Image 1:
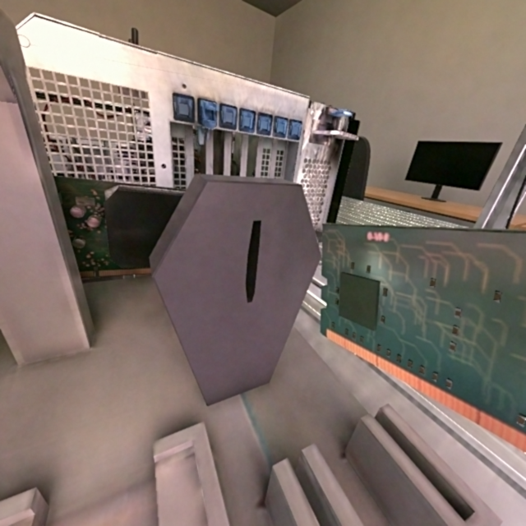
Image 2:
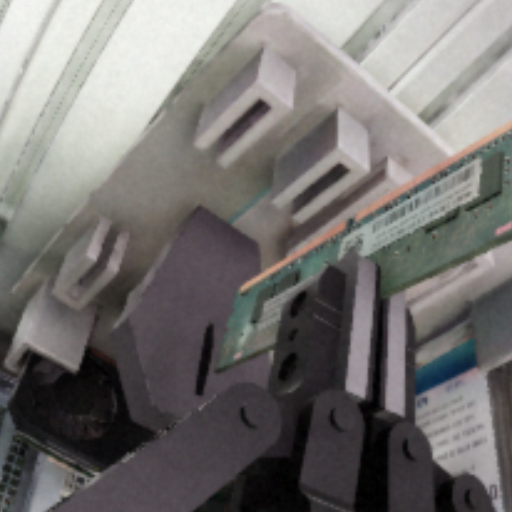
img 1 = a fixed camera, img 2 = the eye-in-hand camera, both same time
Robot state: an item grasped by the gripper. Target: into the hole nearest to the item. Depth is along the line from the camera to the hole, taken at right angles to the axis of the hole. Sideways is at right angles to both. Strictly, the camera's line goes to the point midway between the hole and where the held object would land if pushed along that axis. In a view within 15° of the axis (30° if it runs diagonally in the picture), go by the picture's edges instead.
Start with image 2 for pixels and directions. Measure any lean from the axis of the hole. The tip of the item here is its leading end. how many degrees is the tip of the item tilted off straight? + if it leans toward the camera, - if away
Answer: -15°

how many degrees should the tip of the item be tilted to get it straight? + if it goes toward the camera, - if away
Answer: +15°

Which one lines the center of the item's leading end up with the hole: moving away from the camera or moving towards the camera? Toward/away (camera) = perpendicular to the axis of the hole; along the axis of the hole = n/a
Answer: away

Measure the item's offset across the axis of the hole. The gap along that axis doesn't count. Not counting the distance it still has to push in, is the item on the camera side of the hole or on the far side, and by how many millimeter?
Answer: On the camera side, 10.3 mm.

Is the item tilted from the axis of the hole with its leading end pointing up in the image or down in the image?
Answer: up

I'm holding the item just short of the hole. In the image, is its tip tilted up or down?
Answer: Up
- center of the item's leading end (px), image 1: (322, 281)
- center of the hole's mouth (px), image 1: (252, 265)
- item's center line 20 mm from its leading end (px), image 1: (398, 304)
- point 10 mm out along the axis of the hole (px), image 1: (264, 278)
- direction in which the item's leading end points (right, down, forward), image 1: [-0.53, -0.17, 0.83]
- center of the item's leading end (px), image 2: (227, 330)
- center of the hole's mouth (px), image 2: (205, 358)
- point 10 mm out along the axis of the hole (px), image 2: (222, 346)
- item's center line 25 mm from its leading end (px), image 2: (268, 308)
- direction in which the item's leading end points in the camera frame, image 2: [-0.61, 0.34, 0.71]
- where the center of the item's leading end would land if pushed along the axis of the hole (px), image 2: (182, 362)
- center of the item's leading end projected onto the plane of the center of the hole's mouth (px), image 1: (275, 245)

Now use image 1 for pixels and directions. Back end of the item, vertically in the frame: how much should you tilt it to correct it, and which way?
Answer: 14°, down

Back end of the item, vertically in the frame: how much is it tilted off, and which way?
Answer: 14°, up
